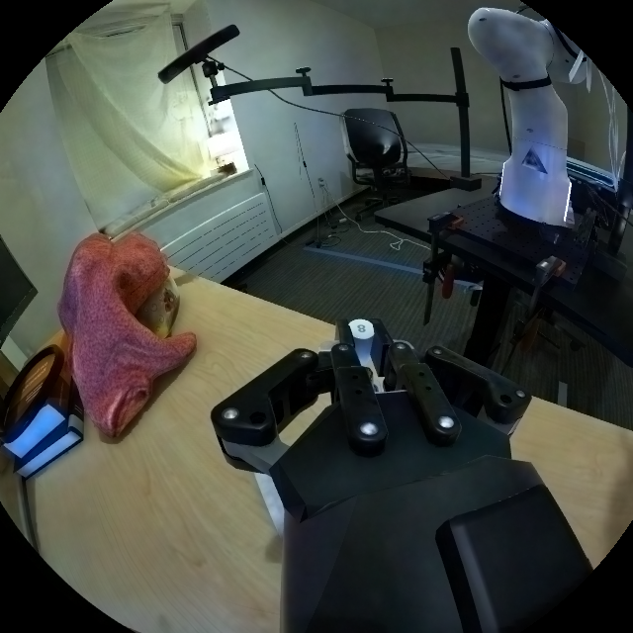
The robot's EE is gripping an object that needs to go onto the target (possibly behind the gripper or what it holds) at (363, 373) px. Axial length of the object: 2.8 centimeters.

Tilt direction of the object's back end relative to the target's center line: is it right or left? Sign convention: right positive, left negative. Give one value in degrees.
12
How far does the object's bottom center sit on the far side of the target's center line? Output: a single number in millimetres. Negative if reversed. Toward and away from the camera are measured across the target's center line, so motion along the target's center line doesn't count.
4
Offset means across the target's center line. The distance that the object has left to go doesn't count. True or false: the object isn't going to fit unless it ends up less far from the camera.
True
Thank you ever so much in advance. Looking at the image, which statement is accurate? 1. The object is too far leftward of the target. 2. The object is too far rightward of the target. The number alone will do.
1
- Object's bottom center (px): [356, 356]
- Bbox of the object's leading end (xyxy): [342, 346, 368, 367]
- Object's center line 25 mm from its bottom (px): [361, 331]
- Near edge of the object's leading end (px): [356, 367]
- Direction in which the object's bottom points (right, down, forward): [-0.01, 0.73, 0.69]
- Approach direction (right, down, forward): [0.19, 0.74, 0.64]
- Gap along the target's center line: 15 mm
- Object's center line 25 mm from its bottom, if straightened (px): [352, 330]
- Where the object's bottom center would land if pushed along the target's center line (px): [357, 369]
